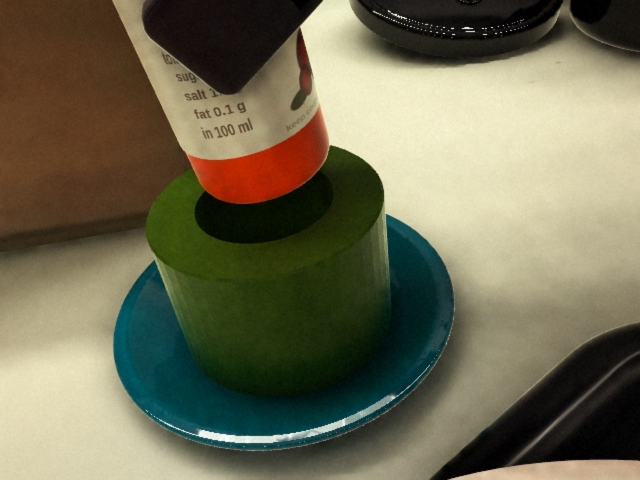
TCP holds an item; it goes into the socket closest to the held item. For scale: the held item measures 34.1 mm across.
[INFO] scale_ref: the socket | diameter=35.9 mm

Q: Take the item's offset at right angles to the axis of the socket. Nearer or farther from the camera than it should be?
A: farther
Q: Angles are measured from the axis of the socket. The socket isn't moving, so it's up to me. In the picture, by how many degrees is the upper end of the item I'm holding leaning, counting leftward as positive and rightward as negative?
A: 7°
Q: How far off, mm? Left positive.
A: -2.4 mm
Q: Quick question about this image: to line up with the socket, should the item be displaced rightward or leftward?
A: It should be displaced leftward.
